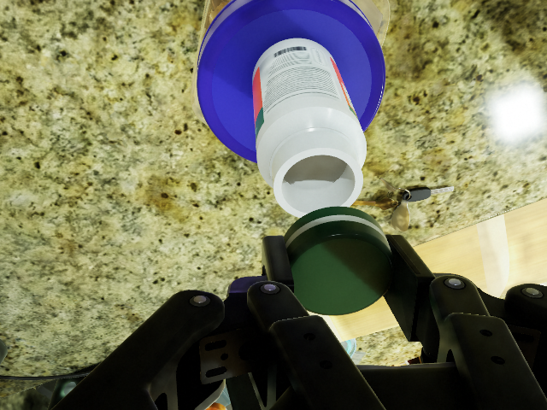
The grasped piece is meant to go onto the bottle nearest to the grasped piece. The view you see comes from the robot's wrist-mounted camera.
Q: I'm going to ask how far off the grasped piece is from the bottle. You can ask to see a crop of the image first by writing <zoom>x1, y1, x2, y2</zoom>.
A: <zoom>230, 110, 460, 340</zoom>
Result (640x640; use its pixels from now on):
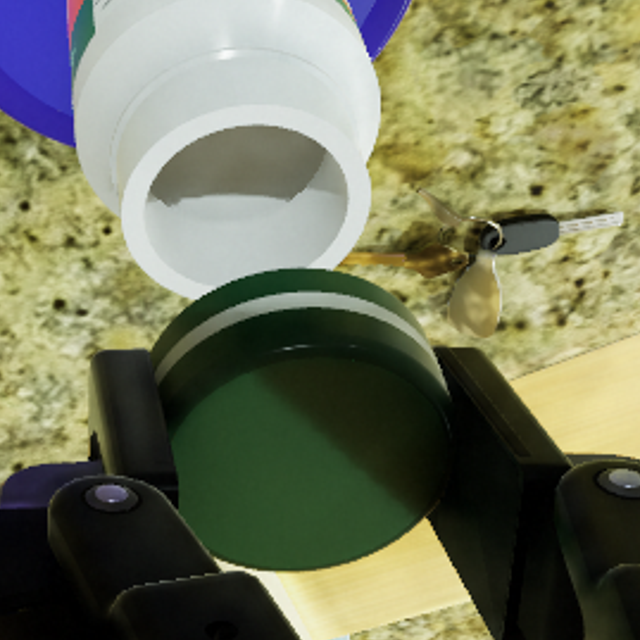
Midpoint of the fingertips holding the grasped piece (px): (280, 411)
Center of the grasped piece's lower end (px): (286, 389)
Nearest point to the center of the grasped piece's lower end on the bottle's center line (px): (283, 380)
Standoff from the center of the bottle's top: 36 mm
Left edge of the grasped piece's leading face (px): (143, 419)
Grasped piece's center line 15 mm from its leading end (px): (304, 468)
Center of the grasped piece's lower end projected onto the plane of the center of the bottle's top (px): (248, 219)
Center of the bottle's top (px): (246, 210)
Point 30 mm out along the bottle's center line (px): (276, 347)
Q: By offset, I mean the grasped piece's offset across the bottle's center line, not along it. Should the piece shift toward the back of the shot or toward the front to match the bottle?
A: Toward the front
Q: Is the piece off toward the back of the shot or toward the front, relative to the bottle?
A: Toward the back
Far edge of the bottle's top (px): (266, 301)
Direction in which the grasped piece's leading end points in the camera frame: [-0.04, -0.56, 0.83]
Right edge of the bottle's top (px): (371, 182)
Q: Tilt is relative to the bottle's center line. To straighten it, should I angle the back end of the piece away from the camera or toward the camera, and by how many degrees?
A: Away from the camera, 6 degrees
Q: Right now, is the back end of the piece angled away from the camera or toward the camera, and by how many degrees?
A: Toward the camera, 6 degrees
